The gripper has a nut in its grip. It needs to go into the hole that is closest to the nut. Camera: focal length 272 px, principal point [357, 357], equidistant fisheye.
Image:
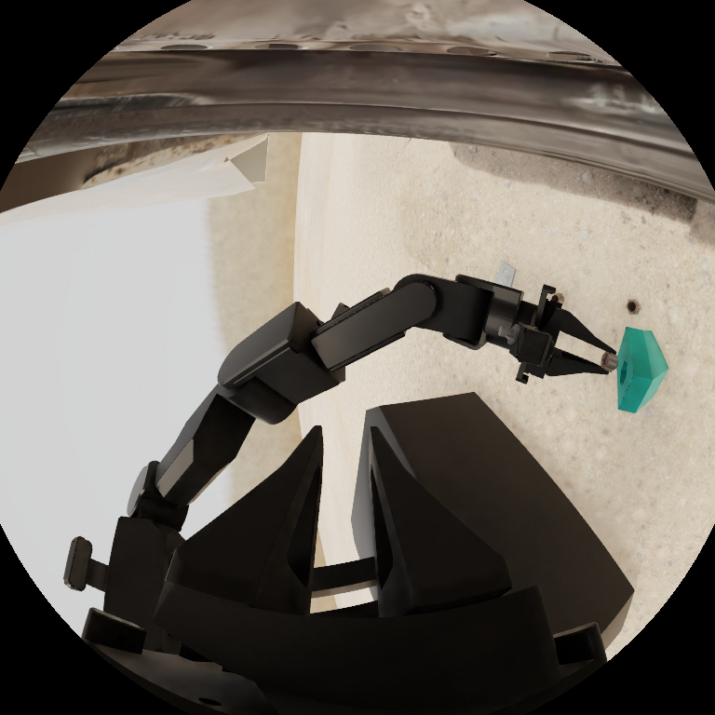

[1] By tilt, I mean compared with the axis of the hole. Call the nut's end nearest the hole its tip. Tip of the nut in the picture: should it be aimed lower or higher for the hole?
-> higher
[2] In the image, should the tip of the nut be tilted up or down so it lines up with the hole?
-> up
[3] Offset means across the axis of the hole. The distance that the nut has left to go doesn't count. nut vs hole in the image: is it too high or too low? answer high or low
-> high
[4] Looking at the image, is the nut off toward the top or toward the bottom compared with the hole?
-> It's off toward the top of the image.
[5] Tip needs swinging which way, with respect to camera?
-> Toward the camera.
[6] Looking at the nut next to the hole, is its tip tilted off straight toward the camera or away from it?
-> Its tip is tilted off away from the camera.
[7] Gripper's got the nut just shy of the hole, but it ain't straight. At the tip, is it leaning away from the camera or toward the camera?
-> Away
